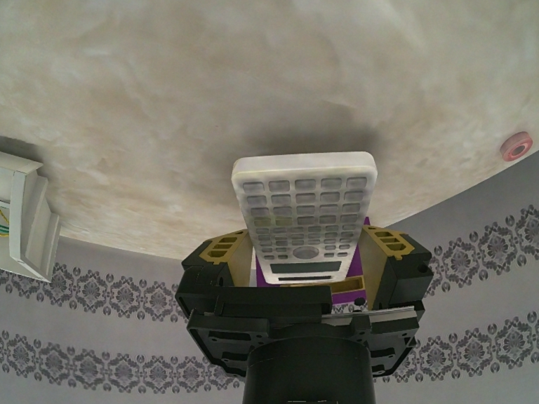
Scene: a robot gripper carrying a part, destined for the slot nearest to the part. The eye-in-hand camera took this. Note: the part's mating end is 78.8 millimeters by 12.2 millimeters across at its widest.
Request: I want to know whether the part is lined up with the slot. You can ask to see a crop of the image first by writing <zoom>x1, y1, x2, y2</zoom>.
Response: <zoom>180, 110, 370, 300</zoom>
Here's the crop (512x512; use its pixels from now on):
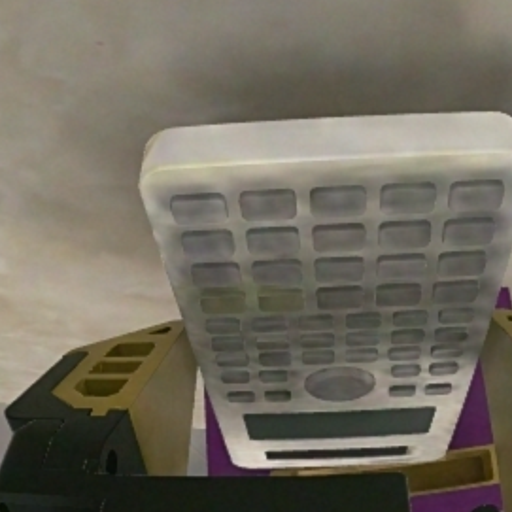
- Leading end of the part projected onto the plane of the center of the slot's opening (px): [338, 457]
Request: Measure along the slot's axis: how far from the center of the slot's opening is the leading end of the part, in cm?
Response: Can't tell exactly when looking along the axis: about 0.00 to 2.40 cm. A side view would settle it.
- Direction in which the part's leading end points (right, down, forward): [0.12, 0.60, 0.79]
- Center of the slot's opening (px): [392, 478]
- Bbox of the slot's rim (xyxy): [289, 448, 494, 505]
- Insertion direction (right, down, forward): [0.14, 0.44, 0.89]
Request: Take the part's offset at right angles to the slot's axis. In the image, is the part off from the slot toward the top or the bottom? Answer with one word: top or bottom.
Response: top
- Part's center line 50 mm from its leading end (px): [338, 396]
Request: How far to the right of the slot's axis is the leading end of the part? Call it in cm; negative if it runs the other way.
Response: -2.08
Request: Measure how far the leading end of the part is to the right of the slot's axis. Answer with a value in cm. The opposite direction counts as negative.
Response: -2.08
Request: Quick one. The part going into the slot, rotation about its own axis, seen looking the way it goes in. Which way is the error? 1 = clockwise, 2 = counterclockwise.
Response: 1
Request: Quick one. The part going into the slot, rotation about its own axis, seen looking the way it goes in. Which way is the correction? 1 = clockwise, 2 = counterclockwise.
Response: 2
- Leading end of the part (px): [338, 452]
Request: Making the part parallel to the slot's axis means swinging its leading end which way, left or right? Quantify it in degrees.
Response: Right, 1 degree
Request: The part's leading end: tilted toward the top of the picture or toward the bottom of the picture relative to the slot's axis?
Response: Down
